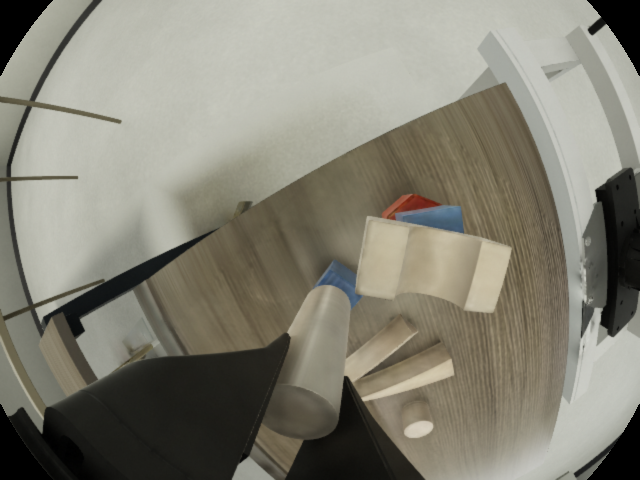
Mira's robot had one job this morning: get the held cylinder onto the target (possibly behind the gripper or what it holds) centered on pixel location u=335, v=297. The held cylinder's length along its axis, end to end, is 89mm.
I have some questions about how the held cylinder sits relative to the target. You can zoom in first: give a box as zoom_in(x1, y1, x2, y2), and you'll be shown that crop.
zoom_in(240, 230, 440, 430)
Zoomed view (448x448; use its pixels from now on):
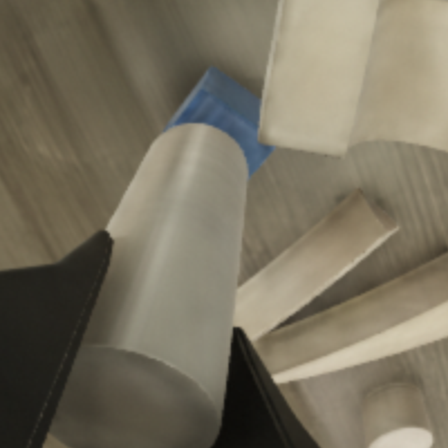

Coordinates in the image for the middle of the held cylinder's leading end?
(196, 171)

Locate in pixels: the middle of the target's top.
(213, 151)

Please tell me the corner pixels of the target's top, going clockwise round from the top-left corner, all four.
(201, 86), (280, 143), (223, 210), (147, 157)

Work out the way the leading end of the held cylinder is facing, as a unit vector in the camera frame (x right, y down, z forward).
[0.15, -0.16, 0.98]

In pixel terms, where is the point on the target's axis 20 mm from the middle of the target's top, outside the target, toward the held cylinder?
(205, 178)

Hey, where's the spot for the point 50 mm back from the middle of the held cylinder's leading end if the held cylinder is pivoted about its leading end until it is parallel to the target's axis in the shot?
(162, 270)

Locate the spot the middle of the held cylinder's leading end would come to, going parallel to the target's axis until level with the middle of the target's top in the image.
(202, 152)

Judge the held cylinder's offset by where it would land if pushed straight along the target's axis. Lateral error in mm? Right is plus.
-3 mm

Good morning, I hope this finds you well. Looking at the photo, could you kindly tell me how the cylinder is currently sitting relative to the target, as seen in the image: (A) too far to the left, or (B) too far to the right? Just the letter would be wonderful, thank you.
A

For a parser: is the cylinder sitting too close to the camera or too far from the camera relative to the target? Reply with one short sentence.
It is too far from the camera.

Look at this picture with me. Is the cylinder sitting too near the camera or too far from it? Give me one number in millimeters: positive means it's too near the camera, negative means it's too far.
-2 mm

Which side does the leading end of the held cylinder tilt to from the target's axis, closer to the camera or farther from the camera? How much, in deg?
0°
